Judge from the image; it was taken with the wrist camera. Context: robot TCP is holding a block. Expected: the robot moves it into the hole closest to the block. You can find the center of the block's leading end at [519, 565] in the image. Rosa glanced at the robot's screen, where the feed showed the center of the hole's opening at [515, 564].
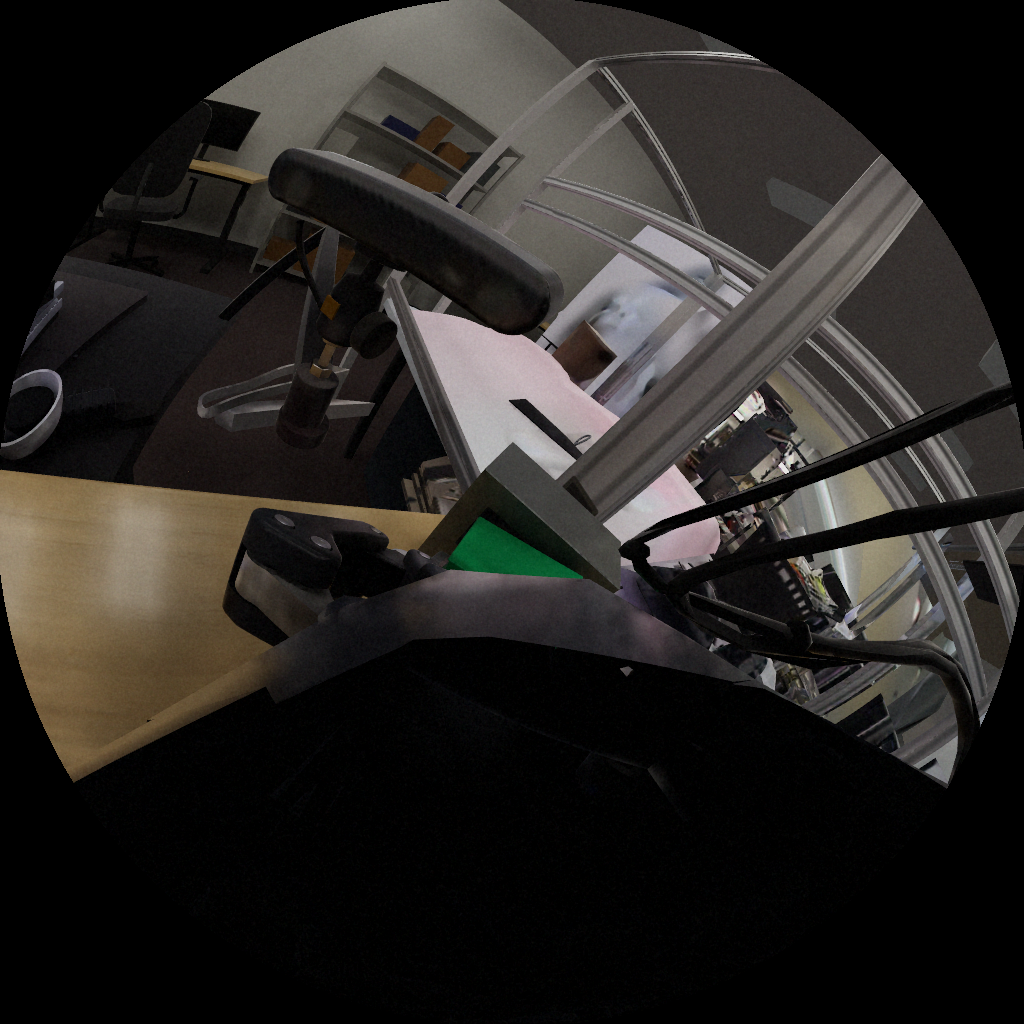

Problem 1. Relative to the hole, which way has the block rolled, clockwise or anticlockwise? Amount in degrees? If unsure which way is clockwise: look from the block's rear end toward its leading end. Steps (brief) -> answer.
Across its leading end, its midline runs from [468, 535] to [568, 593]
Matched to the hole, that would run from [474, 528] to [561, 600]
So it's rolled about 12° anticlockwise
So: anticlockwise, 12°

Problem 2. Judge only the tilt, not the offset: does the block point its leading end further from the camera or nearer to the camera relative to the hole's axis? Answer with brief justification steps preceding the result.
Leading end at [519, 565]
10 mm back along its center line: [513, 577]
If it were straight, that would be at [514, 576]
The difference has a component of 1.1 px further from the camera
At about 1.49 px/mm, that's 1.1 / 1.49 = 0.7 mm
Its rear end leans asin(0.7 / 10) = 4° that way, so its leading end points nearer to the camera
So: nearer

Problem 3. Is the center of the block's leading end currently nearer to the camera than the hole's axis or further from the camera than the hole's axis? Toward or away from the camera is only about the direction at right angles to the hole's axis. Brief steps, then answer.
Leading end at [519, 565], hole at [515, 564]
Gap along the axis ≈ 2.5 mm
Pushed straight in, it lands at [520, 563]
Its miss has a component of 3.2 px nearer to the camera
Scale that way ≈ 1.46 px/mm
Offset = 3.2 / 1.46 = 2.2 mm
So: nearer

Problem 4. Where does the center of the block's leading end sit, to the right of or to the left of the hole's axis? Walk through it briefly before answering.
Leading end at [519, 565], hole at [515, 564]
Gap along the axis ≈ 2.5 mm
Pushed straight in, it lands at [520, 563]
Its miss has a component of 4.2 px to the right
Scale that way ≈ 1.83 px/mm
Offset = 4.2 / 1.83 = 2.3 mm
So: right

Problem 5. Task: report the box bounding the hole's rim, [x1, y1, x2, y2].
[454, 506, 578, 613]

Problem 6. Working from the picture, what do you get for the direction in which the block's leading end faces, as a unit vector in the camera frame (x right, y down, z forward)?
[0.29, -0.49, 0.82]

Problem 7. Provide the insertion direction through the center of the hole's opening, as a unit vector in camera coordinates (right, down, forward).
[0.26, -0.43, 0.86]
